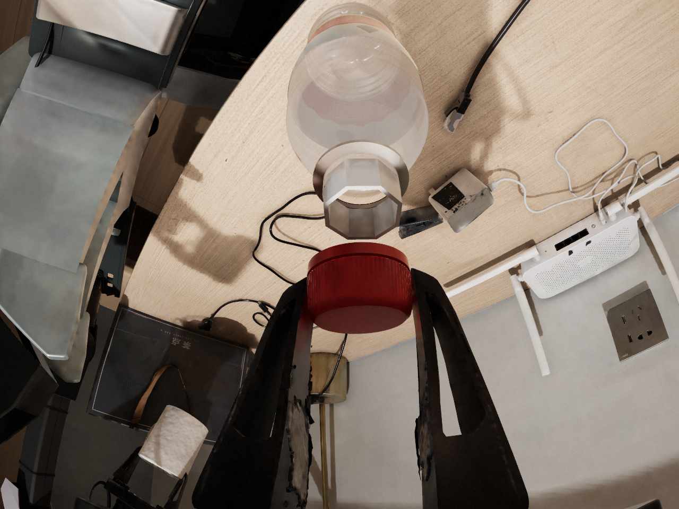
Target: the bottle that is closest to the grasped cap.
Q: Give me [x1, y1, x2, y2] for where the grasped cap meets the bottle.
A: [220, 90, 470, 340]
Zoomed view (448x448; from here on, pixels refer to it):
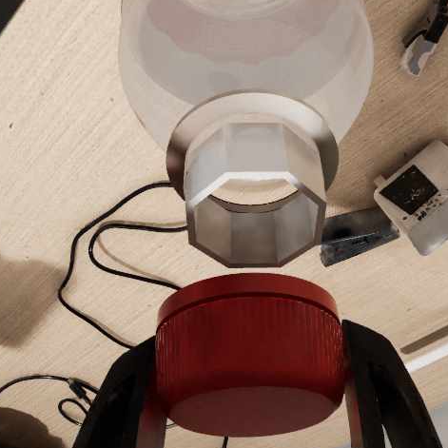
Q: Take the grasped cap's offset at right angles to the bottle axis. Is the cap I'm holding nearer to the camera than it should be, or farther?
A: It's farther than it should be.
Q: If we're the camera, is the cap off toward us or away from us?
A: away from us
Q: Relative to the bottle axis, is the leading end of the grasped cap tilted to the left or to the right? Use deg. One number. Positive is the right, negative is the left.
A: -1
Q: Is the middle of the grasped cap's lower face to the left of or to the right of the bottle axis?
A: Left
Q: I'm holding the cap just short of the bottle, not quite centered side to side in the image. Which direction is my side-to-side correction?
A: Rightward.
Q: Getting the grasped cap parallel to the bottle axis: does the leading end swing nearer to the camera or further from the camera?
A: Further
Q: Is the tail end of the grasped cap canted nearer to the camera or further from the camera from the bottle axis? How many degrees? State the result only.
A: 8 degrees further
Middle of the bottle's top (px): (255, 224)
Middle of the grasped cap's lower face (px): (247, 319)
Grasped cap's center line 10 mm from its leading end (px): (250, 374)
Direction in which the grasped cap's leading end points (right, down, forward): [-0.02, -0.87, 0.49]
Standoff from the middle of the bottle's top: 14 mm
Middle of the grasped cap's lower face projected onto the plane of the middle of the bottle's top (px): (245, 256)
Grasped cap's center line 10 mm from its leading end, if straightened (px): (249, 370)
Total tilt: 8 degrees
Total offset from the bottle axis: 9 mm
